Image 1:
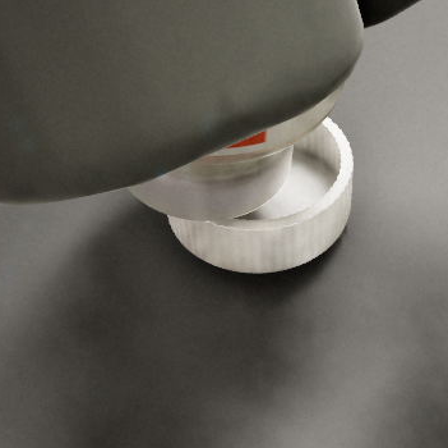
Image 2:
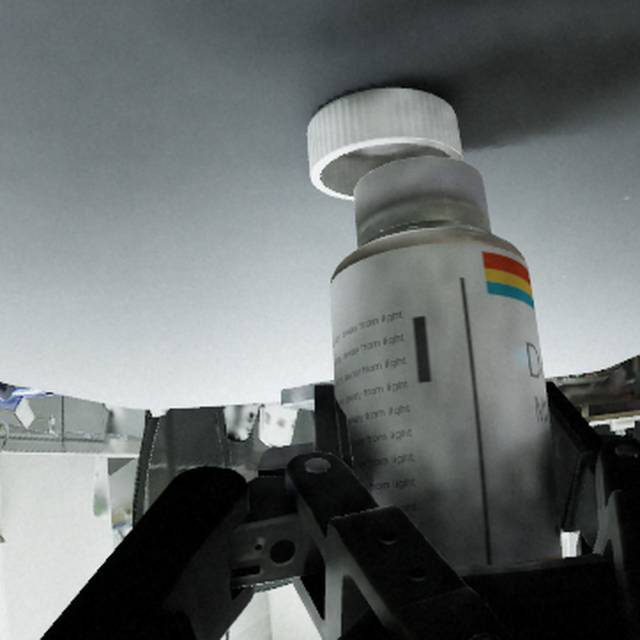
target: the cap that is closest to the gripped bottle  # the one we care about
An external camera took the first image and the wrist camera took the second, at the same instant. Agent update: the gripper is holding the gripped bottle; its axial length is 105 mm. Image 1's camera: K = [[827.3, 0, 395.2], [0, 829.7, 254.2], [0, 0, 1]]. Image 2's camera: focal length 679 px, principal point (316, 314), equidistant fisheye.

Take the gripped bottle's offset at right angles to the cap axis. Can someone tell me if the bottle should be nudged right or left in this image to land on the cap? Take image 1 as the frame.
It should be nudged right.

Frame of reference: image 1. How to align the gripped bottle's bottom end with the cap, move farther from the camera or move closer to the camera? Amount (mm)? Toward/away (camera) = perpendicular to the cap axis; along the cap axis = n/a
farther, 0.7 mm

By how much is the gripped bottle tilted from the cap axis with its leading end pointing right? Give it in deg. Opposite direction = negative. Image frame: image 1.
-5

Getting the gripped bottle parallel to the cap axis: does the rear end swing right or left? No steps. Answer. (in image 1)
left

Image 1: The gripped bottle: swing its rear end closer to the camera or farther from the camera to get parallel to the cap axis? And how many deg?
farther, 5 degrees

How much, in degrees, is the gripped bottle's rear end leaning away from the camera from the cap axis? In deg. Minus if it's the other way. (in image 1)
-5
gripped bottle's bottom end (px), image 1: (204, 152)
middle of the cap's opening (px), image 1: (257, 157)
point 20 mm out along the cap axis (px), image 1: (252, 80)
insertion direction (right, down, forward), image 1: [-0.08, 0.64, 0.77]
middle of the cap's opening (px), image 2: (387, 173)
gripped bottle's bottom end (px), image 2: (418, 191)
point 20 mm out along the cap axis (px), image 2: (395, 246)
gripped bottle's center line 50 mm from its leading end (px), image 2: (438, 374)
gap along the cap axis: 3.2 mm
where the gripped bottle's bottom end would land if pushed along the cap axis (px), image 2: (417, 180)
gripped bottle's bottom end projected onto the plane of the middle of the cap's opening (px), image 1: (206, 163)
